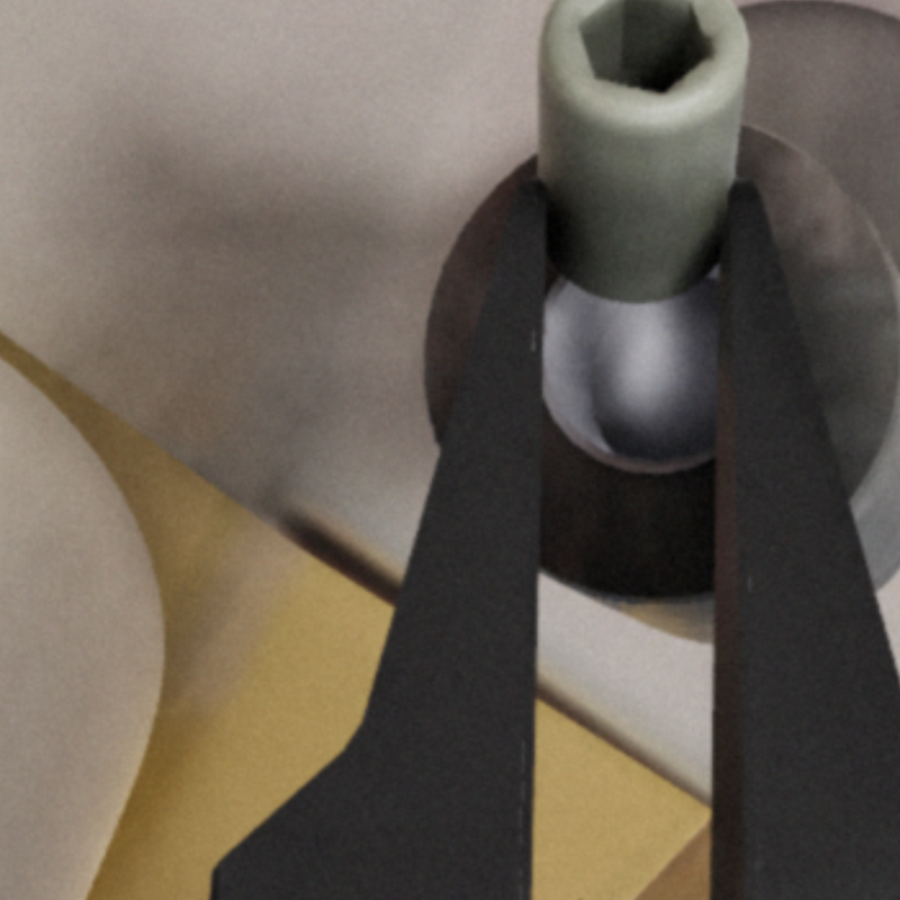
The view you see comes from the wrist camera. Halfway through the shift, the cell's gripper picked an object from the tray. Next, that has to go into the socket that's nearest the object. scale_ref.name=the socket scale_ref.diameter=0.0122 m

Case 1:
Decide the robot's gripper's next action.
Tilt the object's tail end 15° to the left and 17° toward the bottom of the picture, pivoting on its leading end. Move the object 4.7 mm toward the bottom of the picture. Then guide it straight in.

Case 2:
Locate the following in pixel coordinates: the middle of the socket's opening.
[655, 345]

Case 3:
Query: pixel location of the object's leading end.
[632, 228]

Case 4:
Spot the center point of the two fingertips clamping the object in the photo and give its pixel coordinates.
[635, 159]

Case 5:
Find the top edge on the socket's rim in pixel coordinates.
[652, 233]

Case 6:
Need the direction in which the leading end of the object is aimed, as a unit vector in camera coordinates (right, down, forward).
[0.02, 0.66, 0.75]

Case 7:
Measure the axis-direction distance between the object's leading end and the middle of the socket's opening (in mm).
6.6

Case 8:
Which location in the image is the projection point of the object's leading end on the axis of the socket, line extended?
[627, 318]

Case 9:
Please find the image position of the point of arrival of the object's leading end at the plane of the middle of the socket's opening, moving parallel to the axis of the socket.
[660, 259]

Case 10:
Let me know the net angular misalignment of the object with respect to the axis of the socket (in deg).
23
